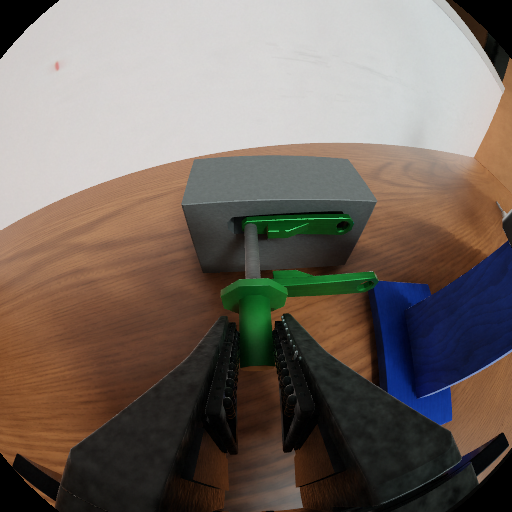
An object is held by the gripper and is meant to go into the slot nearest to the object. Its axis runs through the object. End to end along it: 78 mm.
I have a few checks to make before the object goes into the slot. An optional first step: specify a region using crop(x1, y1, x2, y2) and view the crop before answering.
crop(130, 160, 370, 400)
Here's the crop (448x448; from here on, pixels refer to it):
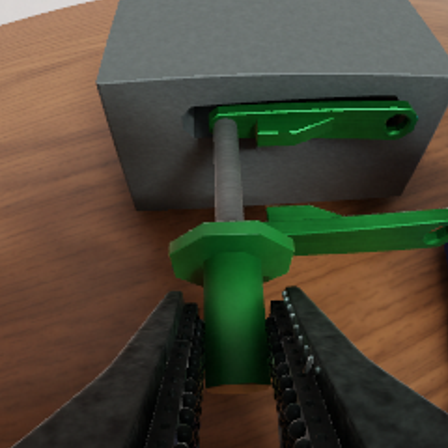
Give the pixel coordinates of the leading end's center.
[316, 116]
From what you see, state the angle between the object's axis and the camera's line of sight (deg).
45
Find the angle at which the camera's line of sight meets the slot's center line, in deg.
46
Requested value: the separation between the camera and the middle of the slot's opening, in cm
13.2 cm
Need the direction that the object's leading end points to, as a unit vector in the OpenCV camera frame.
[-0.05, -0.78, 0.62]
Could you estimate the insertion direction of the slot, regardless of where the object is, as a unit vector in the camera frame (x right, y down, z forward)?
[-0.07, -0.80, 0.60]
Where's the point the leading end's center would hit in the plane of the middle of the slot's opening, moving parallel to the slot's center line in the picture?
[315, 113]
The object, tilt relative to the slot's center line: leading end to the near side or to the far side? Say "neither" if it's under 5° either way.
neither
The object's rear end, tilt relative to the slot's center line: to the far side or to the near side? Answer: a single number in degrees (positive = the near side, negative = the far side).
2
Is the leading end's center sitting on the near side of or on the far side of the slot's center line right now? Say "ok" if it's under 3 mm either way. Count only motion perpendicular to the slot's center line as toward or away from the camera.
ok
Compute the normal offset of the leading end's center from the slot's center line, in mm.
6.1
